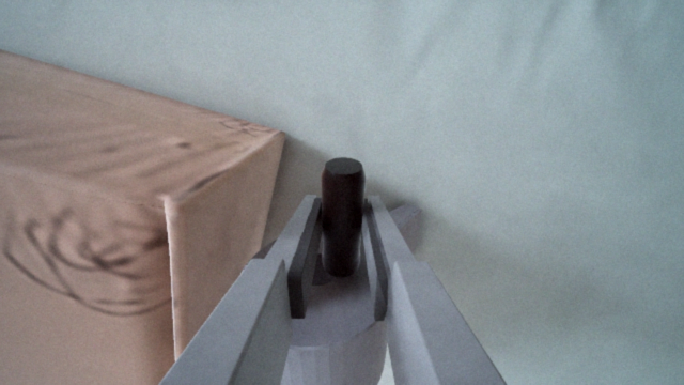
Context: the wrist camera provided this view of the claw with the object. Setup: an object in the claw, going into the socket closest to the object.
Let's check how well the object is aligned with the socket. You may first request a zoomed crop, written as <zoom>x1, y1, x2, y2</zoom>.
<zoom>230, 110, 420, 300</zoom>
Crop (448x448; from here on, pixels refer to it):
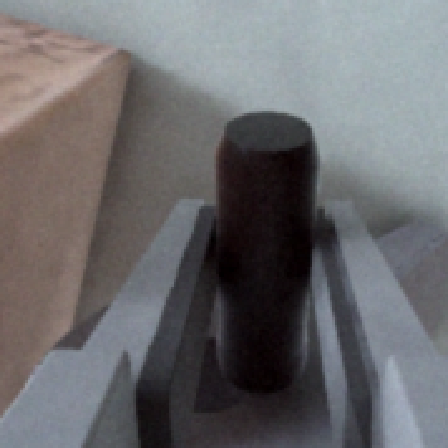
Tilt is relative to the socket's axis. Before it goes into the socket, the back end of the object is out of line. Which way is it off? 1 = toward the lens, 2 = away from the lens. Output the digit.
1
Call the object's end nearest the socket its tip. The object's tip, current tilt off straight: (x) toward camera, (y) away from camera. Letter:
y
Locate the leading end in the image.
(261, 355)
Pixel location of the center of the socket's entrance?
(208, 371)
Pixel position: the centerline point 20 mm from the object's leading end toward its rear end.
(264, 277)
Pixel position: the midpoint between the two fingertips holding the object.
(265, 236)
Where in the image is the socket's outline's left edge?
(155, 374)
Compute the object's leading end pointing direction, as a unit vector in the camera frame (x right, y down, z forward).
[-0.02, 0.83, 0.56]
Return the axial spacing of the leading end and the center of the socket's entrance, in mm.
4
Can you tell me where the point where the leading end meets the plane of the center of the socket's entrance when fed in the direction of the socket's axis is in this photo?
(261, 371)
